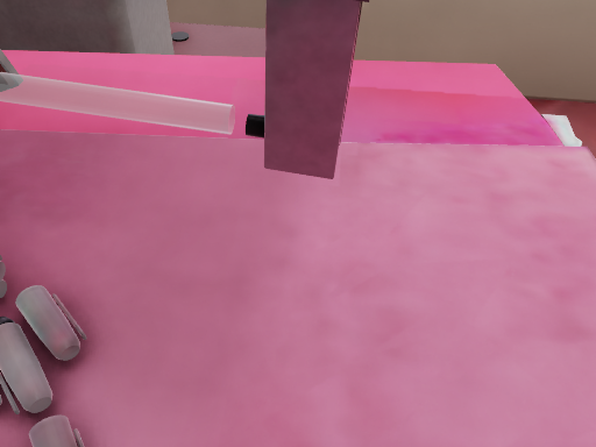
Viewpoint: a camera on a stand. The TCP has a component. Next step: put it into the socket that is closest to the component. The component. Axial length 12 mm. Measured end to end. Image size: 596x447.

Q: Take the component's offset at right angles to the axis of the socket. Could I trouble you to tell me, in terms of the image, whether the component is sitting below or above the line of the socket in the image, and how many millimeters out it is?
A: Below, 0.9 mm

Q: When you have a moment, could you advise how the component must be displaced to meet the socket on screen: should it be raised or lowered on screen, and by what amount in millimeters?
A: Raised, 0.9 mm
